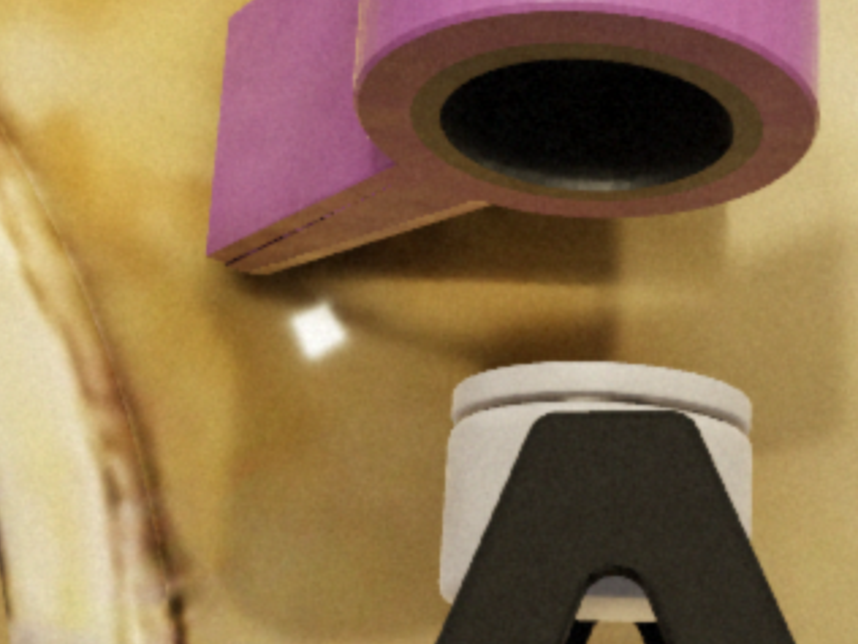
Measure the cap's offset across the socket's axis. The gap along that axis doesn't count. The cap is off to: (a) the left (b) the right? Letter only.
b
